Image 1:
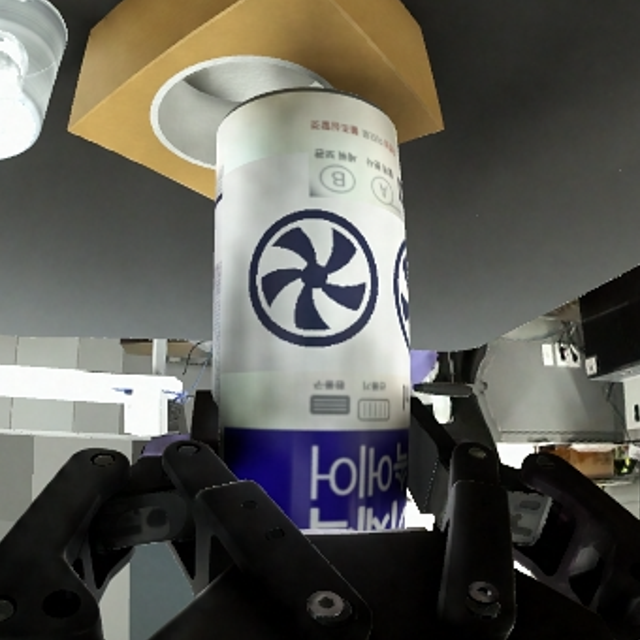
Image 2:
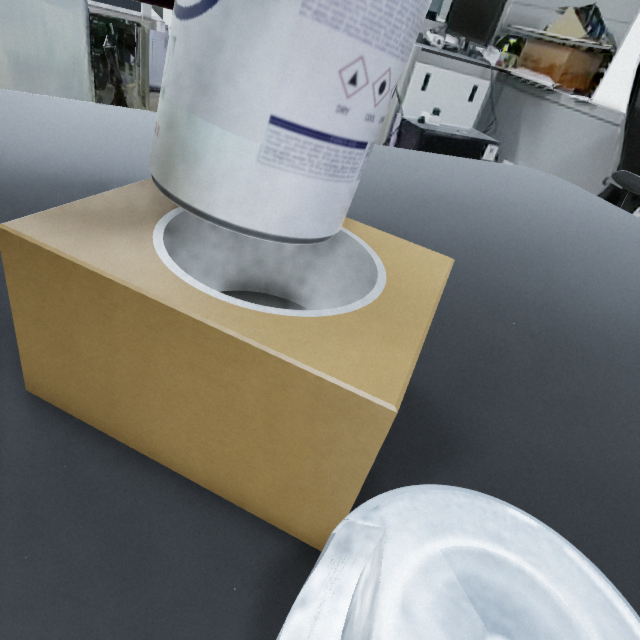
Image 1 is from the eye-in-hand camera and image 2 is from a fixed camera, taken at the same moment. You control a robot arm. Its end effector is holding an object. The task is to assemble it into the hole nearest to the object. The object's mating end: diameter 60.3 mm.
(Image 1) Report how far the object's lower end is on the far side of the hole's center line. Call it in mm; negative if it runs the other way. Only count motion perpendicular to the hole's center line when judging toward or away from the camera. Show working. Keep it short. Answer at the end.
Image 1: leading end at x=306, y=133, hole at x=248, y=122
Image 2: leading end at x=248, y=200, hole at x=275, y=247
Let g be the gap along the axis, d the offset away from image 1's camera, and s the offset to the right in image 1
s ≈ 19.8 mm
In image 1 it looks 2.9 mm out along the axis: 0.79 g + 0.62 d - 0.04 s = 2.9
In image 2 it looks -11.1 mm across the axis (right is positive): 0.87 d - 0.5 s = -11.1
Solving: g = 5.8 mm, d = -1.4 mm
Final answer: -1.4
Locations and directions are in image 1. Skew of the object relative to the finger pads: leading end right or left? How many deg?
left, 1°
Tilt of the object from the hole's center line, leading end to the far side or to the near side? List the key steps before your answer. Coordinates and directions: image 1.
If it were straight, the object would be seen about 53° from end-on
It's seen about 60° from end-on
Its rear end leans 60 - 53 = 7° to the far side, so its leading end points to the near side
Final answer: near side
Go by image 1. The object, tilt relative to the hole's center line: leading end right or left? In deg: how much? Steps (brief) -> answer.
Leading end at x=306, y=133
50 mm back along its center line: x=310, y=272
If it were straight, that would be at x=311, y=265
The difference has a component of 0.1 px right
At about 3.24 px/mm, that's 0.1 / 3.24 = 0.0 mm
Its rear end leans asin(0.0 / 50) = 0° that way
Final answer: 0°
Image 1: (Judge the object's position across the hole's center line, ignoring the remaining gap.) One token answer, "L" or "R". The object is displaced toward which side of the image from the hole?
R
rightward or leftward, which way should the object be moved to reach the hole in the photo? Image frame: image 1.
leftward
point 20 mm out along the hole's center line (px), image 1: x=247, y=169
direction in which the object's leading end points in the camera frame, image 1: [0.02, -1.00, 0.02]
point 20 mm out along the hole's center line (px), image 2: x=288, y=181
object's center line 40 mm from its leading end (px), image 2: x=287, y=62
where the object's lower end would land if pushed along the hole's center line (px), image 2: x=246, y=217
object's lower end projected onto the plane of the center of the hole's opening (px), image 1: x=305, y=120
